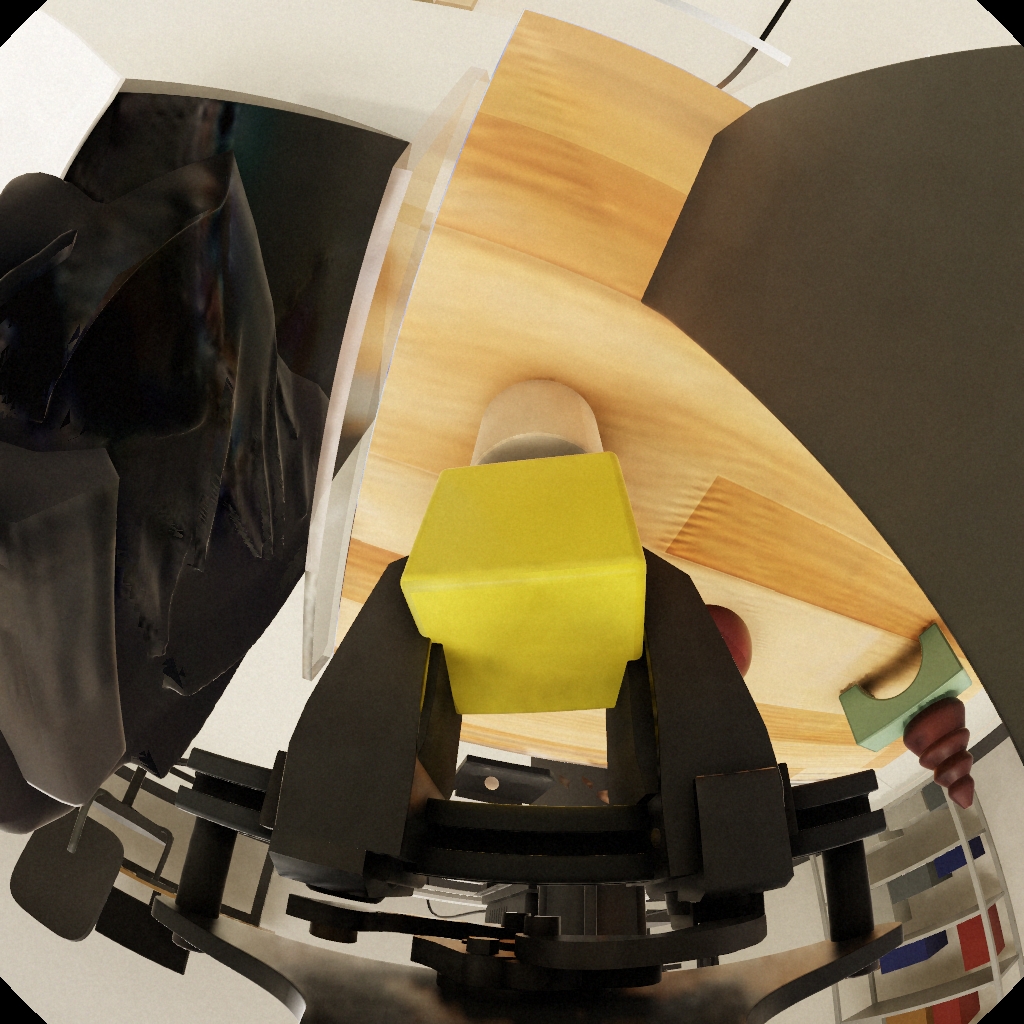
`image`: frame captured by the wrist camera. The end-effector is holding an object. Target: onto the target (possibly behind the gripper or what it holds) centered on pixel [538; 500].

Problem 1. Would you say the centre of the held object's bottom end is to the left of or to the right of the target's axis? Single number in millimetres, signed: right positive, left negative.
0
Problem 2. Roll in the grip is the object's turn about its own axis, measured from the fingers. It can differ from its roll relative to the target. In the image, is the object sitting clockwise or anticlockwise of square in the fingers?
anticlockwise
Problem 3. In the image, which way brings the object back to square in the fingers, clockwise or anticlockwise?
clockwise
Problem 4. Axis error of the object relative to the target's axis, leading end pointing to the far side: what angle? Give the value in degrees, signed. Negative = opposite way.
+1.3
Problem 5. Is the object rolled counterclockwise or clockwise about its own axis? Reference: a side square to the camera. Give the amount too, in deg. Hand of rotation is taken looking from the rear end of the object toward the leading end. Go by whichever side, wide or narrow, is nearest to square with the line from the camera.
counterclockwise, 8.2°
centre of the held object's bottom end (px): (537,530)
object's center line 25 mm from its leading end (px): (534,637)
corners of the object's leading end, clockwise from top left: (439,466), (616,447), (620,584), (474,596)
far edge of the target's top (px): (537,557)
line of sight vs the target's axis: 33.9°
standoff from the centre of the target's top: 10 mm
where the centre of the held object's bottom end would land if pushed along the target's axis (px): (538,500)
